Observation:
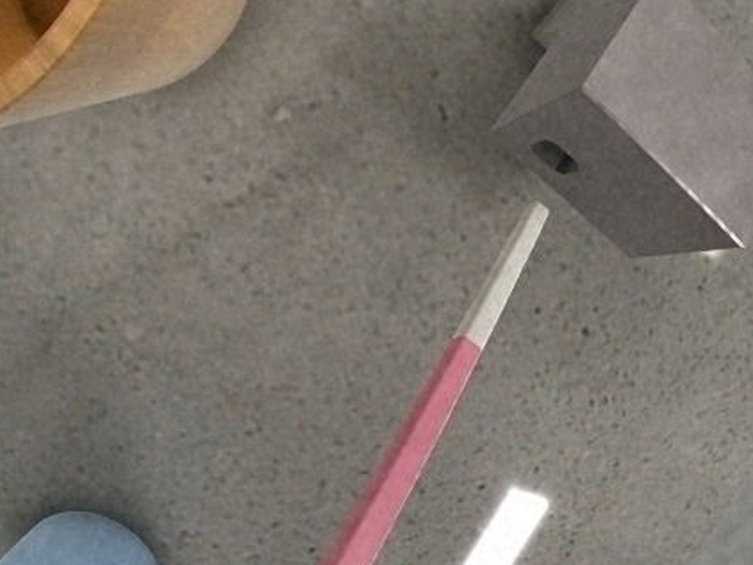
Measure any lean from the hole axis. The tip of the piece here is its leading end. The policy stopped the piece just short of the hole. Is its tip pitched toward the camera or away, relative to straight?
Its tip is pitched away from the camera.
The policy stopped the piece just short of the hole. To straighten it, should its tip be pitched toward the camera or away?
Its tip should be pitched toward the camera.
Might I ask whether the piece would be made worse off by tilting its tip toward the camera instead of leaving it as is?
No
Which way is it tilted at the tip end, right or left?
left
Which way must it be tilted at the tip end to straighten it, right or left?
right
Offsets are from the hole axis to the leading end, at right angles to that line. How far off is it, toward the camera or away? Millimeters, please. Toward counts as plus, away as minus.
-3.5 mm
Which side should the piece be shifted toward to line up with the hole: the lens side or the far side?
the lens side
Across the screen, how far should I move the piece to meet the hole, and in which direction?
3.2 mm to the left
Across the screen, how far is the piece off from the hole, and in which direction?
3.2 mm to the right
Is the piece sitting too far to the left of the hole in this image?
No
